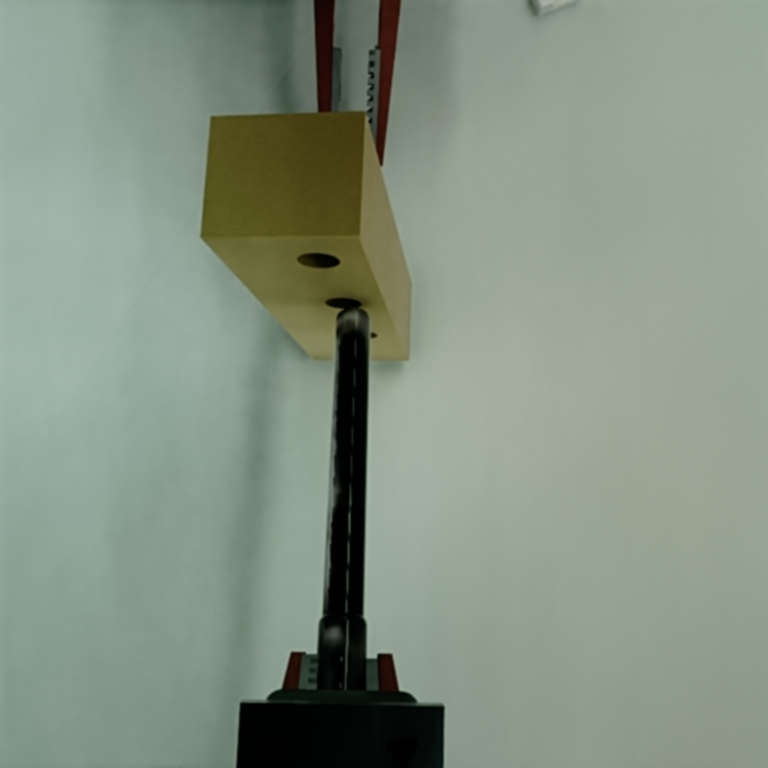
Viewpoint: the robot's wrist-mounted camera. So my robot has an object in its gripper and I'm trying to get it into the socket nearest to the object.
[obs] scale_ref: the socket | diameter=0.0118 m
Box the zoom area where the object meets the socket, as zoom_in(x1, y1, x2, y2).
zoom_in(270, 250, 440, 420)
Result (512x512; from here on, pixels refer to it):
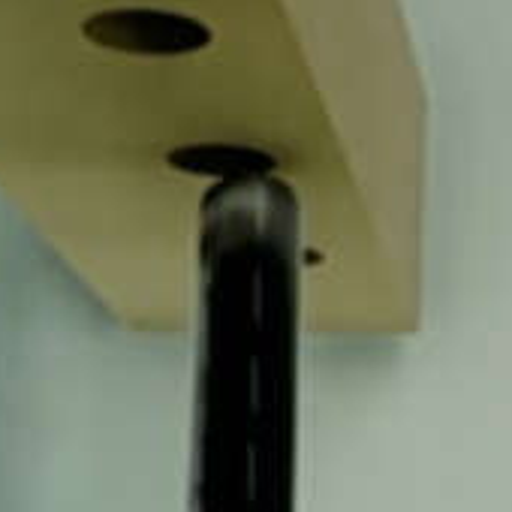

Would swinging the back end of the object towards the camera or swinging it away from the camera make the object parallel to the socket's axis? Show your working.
If it were straight, the object would be seen about 74° from end-on
It's seen about 55° from end-on
Its back end leans 74 - 55 = 19° towards the camera, so its leading end points away from the camera
Answer: away

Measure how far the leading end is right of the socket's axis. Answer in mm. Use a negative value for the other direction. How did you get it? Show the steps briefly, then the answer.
Leading end at [252, 195], socket at [220, 161]
Gap along the axis ≈ 3.7 mm
Pushed straight in, it lands at [253, 162]
Its miss has a component of 32.7 px right
Scale that way ≈ 9.38 px/mm
Offset = 32.7 / 9.38 = 3.5 mm
Answer: 3.5
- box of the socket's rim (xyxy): [165, 144, 276, 177]
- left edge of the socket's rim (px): [165, 158]
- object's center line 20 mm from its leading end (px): [246, 356]
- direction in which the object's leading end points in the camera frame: [0.01, -0.86, 0.50]
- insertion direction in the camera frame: [0.04, -0.98, 0.19]
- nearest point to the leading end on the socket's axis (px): [219, 194]
